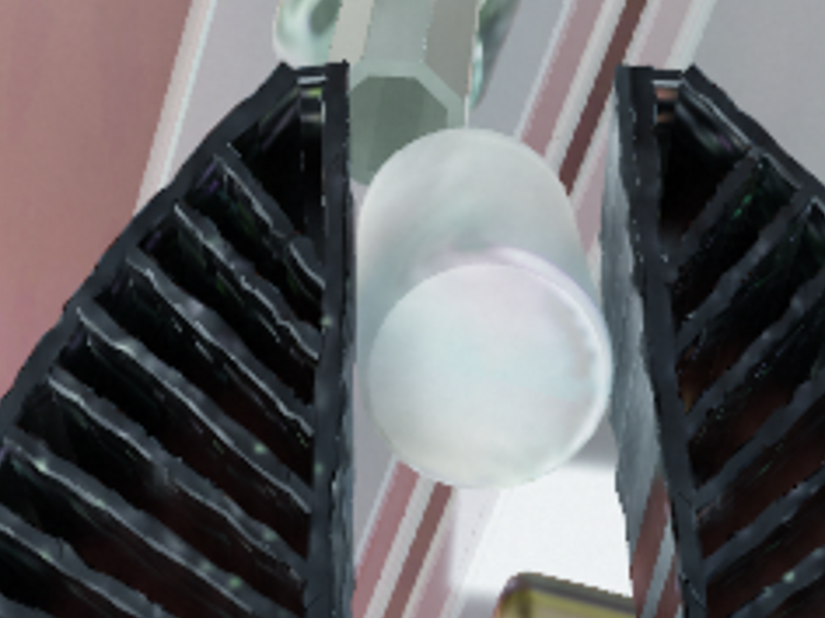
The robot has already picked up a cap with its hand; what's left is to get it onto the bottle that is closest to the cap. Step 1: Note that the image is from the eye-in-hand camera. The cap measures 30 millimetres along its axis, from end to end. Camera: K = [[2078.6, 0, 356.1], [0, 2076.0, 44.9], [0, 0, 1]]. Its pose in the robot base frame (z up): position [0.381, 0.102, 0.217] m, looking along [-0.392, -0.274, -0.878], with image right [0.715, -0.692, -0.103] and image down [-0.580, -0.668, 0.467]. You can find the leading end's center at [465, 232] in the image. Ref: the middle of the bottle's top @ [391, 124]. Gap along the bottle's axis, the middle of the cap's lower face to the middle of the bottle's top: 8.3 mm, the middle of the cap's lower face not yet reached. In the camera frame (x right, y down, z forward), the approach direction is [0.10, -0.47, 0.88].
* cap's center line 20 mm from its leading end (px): [478, 321]
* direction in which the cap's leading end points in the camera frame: [0.01, -0.21, 0.98]
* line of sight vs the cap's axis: 17 deg

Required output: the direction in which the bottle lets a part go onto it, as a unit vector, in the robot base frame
[0.00, 0.00, -1.00]

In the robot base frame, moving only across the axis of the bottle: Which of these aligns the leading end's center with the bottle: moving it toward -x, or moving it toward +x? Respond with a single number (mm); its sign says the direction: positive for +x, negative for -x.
-1.7

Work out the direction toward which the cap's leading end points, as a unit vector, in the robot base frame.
[-0.26, -0.14, -0.96]

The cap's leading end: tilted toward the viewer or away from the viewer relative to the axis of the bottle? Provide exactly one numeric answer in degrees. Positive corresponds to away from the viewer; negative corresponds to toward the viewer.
17

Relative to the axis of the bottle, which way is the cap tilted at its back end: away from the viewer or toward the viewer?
toward

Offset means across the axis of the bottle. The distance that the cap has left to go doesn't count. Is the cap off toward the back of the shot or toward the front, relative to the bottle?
Toward the back

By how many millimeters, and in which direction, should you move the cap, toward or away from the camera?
3.5 mm toward the camera

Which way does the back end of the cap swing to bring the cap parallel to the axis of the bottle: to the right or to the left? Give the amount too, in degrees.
3 deg left

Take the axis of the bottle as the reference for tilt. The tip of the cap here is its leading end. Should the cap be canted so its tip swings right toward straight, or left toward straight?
Right
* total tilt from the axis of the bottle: 17 deg
